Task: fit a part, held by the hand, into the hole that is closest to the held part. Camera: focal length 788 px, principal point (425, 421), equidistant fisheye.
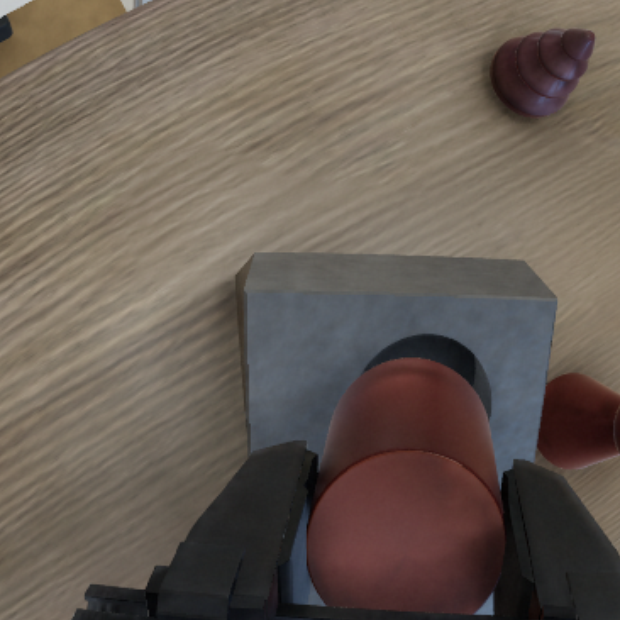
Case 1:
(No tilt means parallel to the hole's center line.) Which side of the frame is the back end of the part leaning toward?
Left
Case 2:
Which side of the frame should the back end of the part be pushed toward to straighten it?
Right
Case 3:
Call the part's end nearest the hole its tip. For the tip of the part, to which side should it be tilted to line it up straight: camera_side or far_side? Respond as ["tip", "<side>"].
["tip", "camera_side"]
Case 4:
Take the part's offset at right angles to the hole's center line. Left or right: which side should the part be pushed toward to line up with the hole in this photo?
right
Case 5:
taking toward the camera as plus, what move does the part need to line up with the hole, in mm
-8.2 mm
